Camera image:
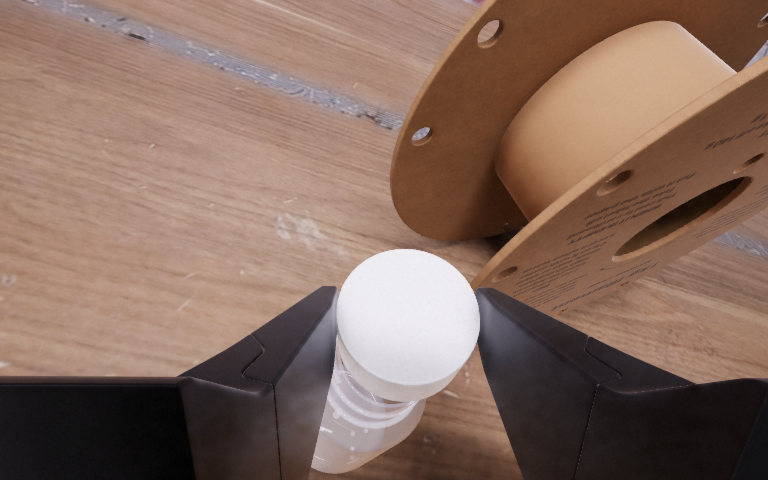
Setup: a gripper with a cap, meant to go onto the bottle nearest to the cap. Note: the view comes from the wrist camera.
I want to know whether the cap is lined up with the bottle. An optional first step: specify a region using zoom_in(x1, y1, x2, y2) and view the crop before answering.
zoom_in(280, 260, 490, 470)
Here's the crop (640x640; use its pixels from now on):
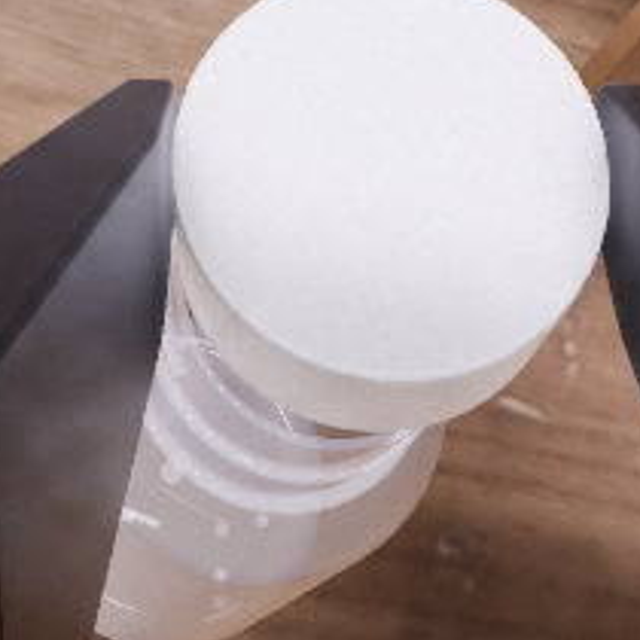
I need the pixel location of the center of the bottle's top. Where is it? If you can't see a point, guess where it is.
[329, 286]
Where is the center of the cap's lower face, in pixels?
[371, 226]
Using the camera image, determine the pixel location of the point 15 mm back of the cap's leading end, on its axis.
[389, 167]
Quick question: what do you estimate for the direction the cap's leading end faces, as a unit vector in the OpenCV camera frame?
[-0.06, 0.52, 0.85]
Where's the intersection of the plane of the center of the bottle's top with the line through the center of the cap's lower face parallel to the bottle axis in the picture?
[343, 260]
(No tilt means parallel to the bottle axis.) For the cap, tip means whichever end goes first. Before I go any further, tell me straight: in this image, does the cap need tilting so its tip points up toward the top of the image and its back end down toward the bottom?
No
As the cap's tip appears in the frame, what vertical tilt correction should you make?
Tip tilted down
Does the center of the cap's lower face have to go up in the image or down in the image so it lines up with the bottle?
Down
